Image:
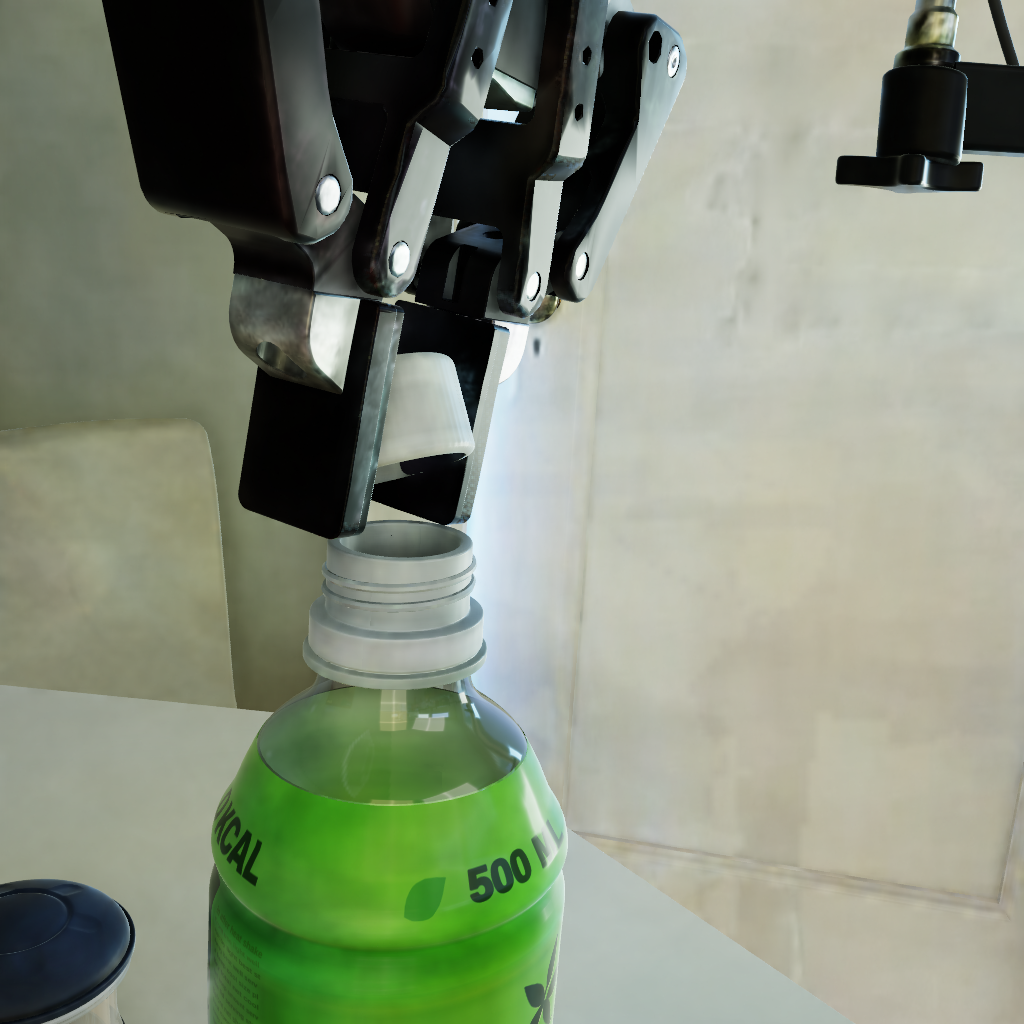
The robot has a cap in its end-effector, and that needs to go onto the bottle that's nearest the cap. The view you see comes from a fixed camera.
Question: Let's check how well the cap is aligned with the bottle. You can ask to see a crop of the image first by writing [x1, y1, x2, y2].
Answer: [200, 350, 530, 680]
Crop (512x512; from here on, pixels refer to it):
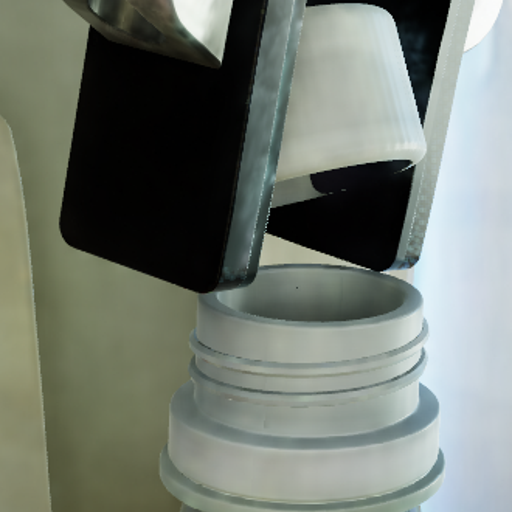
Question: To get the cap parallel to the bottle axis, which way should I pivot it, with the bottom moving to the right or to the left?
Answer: Left
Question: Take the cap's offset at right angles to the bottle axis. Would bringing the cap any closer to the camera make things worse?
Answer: No
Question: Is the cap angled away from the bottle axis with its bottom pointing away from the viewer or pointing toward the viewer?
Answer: Toward
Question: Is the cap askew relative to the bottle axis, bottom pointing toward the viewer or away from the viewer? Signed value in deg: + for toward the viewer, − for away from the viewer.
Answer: 19.2
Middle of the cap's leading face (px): (298, 189)
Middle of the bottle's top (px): (311, 292)
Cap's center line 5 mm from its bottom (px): (287, 146)
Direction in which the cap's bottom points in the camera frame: [0.24, 0.97, -0.04]
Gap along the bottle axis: 12 mm
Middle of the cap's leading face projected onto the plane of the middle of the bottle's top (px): (295, 289)
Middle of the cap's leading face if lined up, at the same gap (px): (314, 192)
